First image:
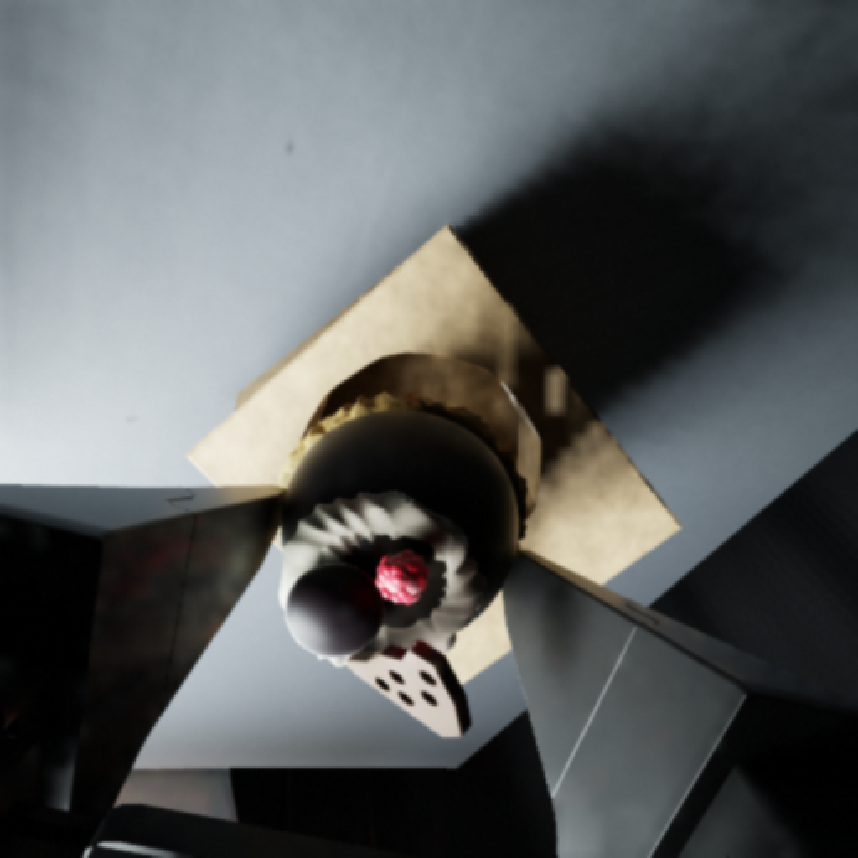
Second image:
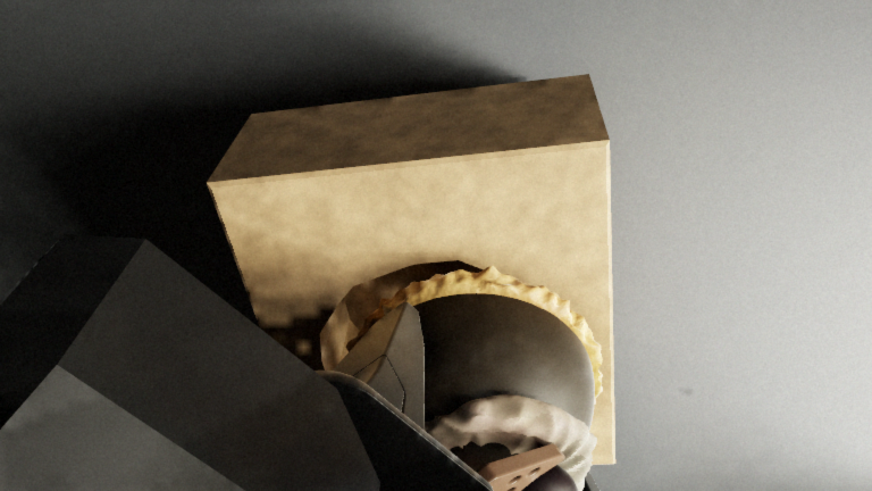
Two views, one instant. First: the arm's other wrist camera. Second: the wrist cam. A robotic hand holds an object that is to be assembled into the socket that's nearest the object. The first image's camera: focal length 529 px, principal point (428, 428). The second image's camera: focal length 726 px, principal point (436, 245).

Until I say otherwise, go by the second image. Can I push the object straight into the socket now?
Not yet. Tilt the object's back end 2.1 degrees to the left, pivoting on its leading end. Move the object 8 mm to the left and 4 mm away from the viewer. Then push it straight in.
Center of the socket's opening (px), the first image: (421, 475)
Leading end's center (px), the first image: (403, 511)
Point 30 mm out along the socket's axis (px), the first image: (423, 522)
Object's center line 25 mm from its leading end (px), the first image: (398, 561)
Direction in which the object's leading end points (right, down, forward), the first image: [0.00, -0.29, 0.96]
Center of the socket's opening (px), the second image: (442, 362)
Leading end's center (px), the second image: (474, 367)
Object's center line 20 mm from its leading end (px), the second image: (476, 425)
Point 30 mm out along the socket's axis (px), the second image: (435, 451)
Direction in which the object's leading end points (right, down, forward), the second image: [0.02, -0.54, 0.84]
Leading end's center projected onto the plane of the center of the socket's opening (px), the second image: (474, 351)
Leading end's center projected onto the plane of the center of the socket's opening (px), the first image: (403, 502)
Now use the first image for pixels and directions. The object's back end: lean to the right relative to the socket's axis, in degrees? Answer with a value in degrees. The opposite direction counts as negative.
-1.1
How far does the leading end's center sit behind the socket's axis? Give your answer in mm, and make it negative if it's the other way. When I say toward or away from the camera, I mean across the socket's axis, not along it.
8
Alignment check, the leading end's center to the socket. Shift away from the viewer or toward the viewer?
Toward
